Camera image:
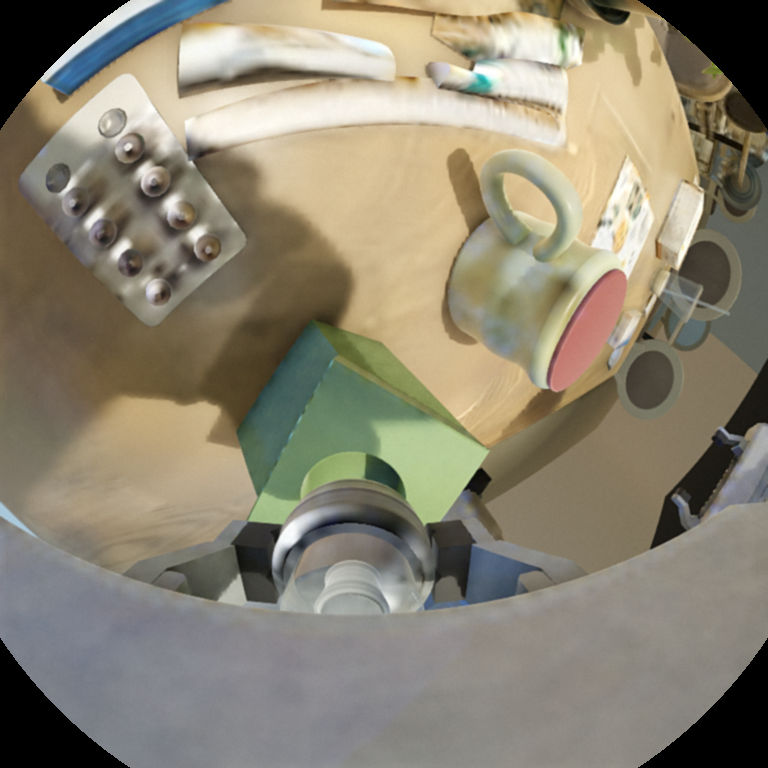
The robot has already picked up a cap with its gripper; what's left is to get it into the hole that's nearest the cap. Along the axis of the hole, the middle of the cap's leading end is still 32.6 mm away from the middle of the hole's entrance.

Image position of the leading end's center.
(354, 539)

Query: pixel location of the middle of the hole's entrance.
(353, 500)

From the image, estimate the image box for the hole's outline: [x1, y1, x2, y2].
[300, 451, 405, 542]

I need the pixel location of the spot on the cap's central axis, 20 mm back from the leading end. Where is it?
(353, 576)

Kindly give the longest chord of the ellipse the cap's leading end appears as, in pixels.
132

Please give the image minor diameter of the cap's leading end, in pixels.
112

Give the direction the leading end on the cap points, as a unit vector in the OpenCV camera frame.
[-0.07, -0.01, 1.00]

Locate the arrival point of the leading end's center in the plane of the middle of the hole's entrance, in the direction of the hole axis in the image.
(355, 490)

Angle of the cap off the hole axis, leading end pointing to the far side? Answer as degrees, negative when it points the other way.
7.3

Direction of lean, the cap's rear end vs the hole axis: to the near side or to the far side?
Near side

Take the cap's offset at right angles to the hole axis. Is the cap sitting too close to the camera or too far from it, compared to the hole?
Too close

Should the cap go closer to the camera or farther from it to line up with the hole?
Farther
